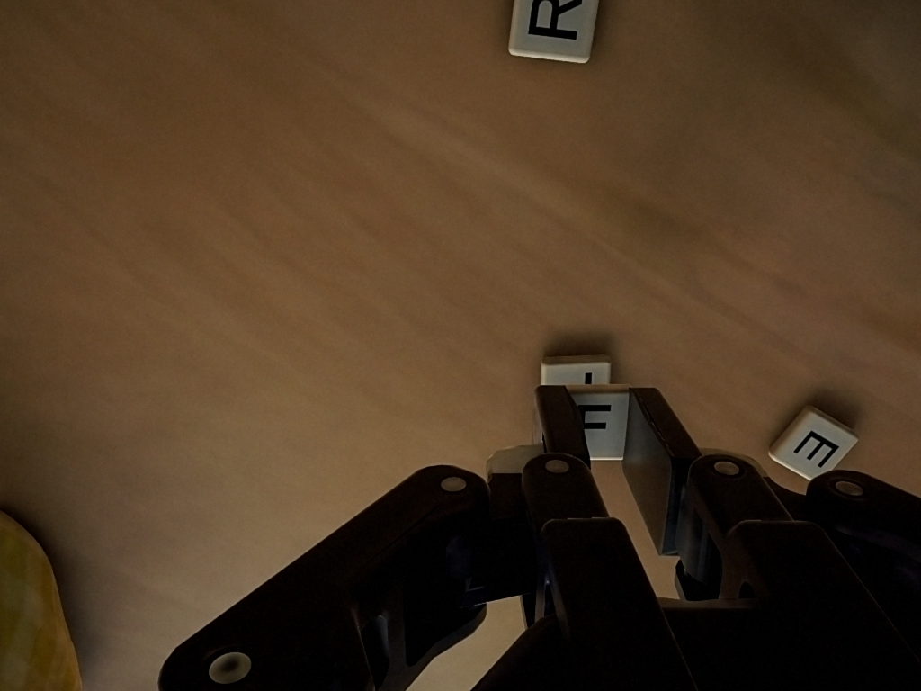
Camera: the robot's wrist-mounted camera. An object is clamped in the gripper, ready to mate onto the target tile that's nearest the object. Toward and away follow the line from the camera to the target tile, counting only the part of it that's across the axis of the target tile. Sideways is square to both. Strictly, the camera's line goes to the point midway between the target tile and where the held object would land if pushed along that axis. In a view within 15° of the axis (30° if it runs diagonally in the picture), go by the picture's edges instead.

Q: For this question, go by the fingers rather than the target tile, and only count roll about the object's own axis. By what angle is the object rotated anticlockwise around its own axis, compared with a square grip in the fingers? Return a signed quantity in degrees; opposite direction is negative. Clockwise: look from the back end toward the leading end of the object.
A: 1
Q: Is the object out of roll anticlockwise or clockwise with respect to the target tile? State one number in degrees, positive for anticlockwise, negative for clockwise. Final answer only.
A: -1
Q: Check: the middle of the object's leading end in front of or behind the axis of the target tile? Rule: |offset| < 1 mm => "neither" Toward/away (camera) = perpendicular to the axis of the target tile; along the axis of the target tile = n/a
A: in front
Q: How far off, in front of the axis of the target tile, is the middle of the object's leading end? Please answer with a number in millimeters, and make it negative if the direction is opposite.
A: 4.4
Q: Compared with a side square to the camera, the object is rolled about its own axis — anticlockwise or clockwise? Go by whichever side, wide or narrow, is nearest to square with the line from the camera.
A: clockwise
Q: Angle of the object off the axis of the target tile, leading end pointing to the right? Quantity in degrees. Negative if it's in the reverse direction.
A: 1
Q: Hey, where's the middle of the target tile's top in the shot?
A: (576, 392)
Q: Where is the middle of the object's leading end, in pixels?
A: (590, 418)
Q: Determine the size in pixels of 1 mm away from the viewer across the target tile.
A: 3.3
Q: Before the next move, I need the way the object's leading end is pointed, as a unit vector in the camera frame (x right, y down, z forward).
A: [0.00, -0.35, 0.94]
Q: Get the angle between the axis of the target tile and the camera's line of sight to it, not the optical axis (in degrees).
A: 28°
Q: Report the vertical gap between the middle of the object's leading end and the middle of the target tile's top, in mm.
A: 23.4 mm
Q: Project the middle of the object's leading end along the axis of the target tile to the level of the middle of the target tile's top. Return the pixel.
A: (572, 378)
